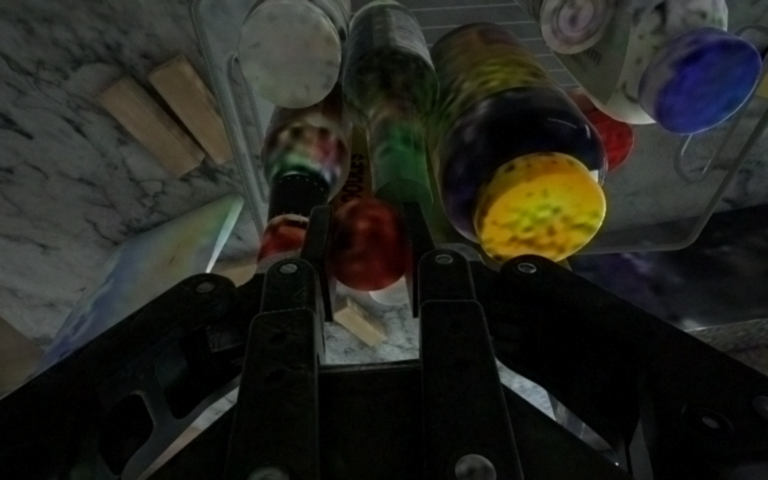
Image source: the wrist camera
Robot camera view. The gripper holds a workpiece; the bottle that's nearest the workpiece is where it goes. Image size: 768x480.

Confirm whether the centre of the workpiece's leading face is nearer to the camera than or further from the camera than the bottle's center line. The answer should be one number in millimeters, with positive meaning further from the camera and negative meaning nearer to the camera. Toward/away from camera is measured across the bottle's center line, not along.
+2.0
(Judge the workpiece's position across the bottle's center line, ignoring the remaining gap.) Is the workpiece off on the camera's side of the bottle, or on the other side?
the other side
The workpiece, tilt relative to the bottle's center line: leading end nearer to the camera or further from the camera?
further
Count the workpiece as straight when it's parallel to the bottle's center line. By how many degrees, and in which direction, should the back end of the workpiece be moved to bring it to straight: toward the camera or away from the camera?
5°, away from the camera
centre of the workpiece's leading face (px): x=366, y=228
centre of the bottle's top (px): x=402, y=204
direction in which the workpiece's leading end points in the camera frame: [-0.05, -0.60, 0.80]
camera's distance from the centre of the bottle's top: 15.1 cm
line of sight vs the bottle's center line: 38°
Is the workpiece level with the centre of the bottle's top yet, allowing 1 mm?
no
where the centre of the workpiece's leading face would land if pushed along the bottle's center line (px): x=366, y=210
